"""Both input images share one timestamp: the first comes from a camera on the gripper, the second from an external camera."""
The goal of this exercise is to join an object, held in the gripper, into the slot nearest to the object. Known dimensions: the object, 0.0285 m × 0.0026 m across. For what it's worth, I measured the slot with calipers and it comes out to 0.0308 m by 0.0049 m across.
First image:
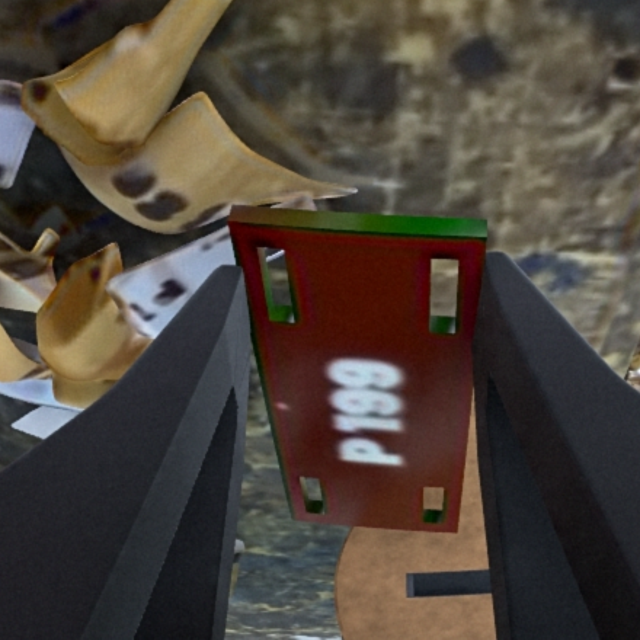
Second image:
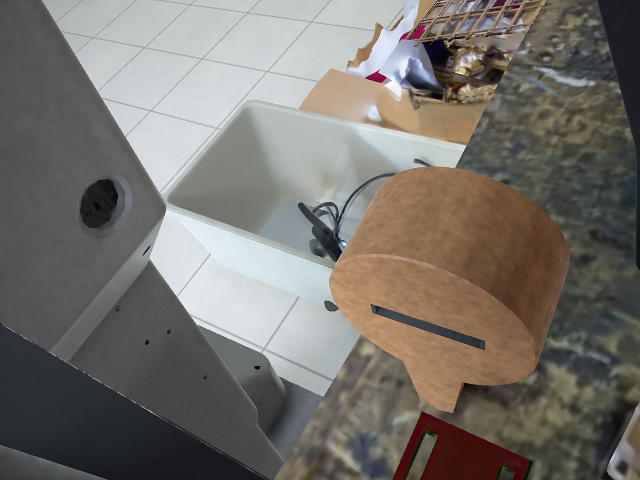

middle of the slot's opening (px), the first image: [495, 581]
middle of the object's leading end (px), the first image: [374, 521]
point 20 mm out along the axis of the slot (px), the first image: [502, 543]
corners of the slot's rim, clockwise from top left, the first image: [413, 573], [574, 562], [577, 585], [413, 596]
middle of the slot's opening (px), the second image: [425, 326]
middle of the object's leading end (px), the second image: [475, 437]
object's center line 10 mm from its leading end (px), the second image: [460, 474]
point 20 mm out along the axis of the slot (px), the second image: [398, 388]
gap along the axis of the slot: 23.1 mm
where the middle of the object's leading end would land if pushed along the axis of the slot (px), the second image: [503, 359]
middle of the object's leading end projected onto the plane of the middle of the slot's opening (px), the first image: [379, 567]
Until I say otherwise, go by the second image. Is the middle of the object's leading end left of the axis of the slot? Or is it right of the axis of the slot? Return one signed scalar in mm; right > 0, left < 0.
+22.1
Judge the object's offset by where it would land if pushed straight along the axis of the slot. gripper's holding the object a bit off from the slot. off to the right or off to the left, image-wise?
to the right
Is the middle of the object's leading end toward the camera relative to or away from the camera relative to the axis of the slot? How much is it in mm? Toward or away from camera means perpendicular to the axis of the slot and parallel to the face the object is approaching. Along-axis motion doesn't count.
0.0 mm
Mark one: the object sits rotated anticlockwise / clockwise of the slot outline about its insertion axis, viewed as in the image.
clockwise
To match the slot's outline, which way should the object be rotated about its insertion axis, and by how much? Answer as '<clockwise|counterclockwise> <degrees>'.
counterclockwise 6.2
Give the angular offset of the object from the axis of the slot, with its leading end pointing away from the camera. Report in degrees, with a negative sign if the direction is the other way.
-0.3
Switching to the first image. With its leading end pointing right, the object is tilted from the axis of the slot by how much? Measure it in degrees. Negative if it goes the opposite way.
-0.9
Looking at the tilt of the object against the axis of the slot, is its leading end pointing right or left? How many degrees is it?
left, 0.9 degrees
